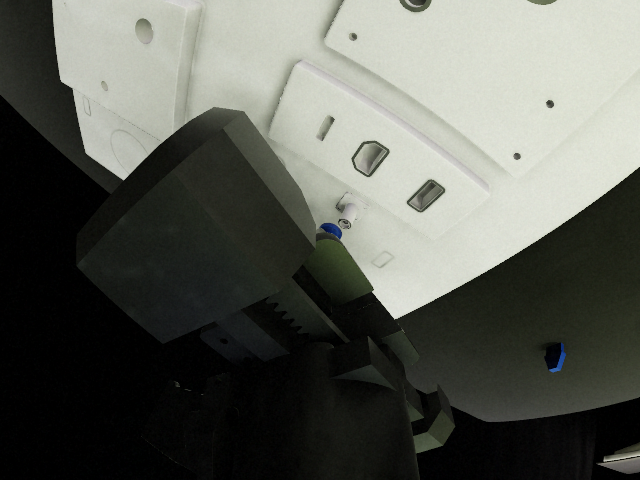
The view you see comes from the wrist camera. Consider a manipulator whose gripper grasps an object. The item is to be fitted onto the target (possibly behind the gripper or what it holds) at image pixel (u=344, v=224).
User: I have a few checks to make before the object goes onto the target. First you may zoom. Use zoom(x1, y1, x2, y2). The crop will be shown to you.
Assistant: zoom(310, 180, 410, 280)
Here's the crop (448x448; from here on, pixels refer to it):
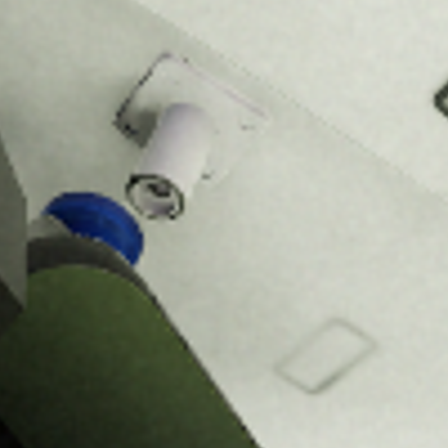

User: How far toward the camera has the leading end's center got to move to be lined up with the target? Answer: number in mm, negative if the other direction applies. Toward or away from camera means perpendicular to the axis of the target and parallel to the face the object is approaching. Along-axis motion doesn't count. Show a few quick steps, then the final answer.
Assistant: Leading end at [93, 230], target at [154, 199]
Gap along the axis ≈ 5.7 mm
Pushed straight on, it lands at [107, 200]
Its miss has a component of 21.5 px away from the camera
Scale that way ≈ 4.84 px/mm
Offset = 21.5 / 4.84 = 4.4 mm
=> 4.4

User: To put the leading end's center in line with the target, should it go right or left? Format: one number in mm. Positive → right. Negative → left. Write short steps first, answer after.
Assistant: Leading end at [93, 230], target at [154, 199]
Gap along the axis ≈ 5.7 mm
Pushed straight on, it lands at [107, 200]
Its miss has a component of 41.8 px left
Scale that way ≈ 7.39 px/mm
Offset = 41.8 / 7.39 = 5.7 mm
=> 5.7

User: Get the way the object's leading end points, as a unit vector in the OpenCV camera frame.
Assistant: [0.32, -0.68, 0.66]

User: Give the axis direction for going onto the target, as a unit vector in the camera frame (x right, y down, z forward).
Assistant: [0.36, -0.71, 0.60]

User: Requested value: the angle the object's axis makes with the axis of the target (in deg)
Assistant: 4°
